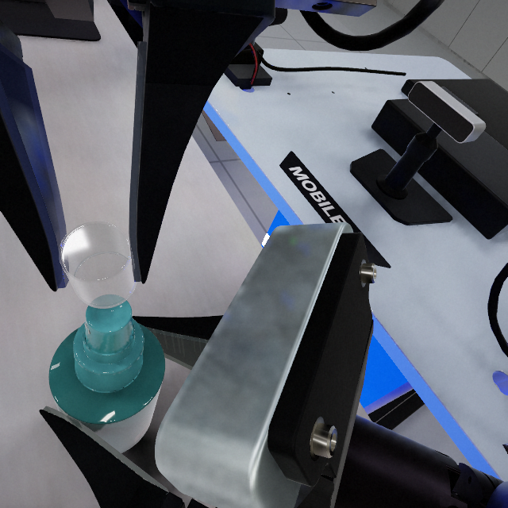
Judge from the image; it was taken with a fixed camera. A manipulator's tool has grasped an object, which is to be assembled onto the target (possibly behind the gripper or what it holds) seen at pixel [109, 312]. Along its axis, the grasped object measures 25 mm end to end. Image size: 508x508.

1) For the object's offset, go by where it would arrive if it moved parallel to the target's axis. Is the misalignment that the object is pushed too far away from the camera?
Yes
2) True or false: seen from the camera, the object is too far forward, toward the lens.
False
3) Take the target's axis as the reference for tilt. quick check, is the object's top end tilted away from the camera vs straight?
no
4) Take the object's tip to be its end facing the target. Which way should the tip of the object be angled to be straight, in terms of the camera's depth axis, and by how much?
Toward the camera, 14.2°
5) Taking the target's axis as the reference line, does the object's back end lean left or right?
left
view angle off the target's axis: 29.2 deg
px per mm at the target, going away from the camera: 2.7
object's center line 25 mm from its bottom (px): [95, 250]
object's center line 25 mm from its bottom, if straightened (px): [105, 231]
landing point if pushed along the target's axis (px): [106, 284]
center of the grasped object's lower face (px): [106, 279]
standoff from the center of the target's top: 3.1 mm
